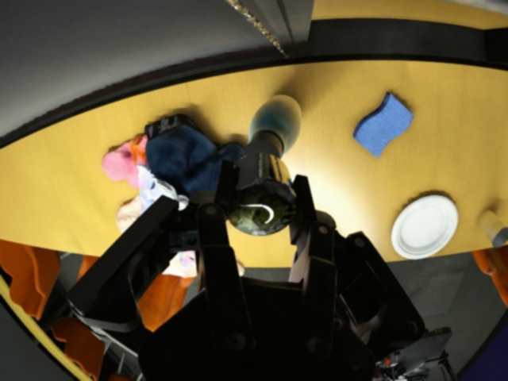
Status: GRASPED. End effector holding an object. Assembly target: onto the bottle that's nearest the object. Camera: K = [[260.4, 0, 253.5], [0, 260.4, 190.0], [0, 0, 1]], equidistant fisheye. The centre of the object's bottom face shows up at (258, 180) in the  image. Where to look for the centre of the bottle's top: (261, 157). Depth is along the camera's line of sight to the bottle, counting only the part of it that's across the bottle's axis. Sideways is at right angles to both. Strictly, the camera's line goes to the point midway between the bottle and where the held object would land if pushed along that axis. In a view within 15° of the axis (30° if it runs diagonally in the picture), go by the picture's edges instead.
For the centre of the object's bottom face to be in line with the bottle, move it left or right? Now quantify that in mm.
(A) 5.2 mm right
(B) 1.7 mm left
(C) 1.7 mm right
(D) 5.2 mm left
D

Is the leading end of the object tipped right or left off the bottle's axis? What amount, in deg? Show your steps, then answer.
Leading end at (258, 180)
30 mm back along its center line: (262, 211)
If it were straight, that would be at (249, 204)
The difference has a component of 14.8 px right
At about 1.93 px/mm, that's 14.8 / 1.93 = 7.7 mm
Its tail end leans asin(7.7 / 30) = 15° that way, so its leading end points left
Answer: 15 deg left

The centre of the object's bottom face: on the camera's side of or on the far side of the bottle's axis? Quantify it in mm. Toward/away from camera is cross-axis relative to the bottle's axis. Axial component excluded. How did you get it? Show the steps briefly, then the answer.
Leading end at (258, 180), bottle at (261, 157)
Gap along the axis ≈ 74.4 mm
Pushed straight on, it lands at (272, 146)
Its miss has a component of 14.3 px towards the camera
Scale that way ≈ 1.06 px/mm
Offset = 14.3 / 1.06 = 13.5 mm
Answer: 13.5 mm to the camera's side

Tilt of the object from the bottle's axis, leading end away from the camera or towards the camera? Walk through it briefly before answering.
Leading end at (258, 180)
30 mm back along its center line: (262, 211)
If it were straight, that would be at (249, 204)
The difference has a component of 2.6 px away from the camera
At about 1.65 px/mm, that's 2.6 / 1.65 = 1.6 mm
Its tail end leans asin(1.6 / 30) = 3° that way, so its leading end points towards the camera
Answer: towards
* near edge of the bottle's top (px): (268, 141)
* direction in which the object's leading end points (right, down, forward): [-0.05, -0.56, 0.82]
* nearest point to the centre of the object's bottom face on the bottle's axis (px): (243, 194)
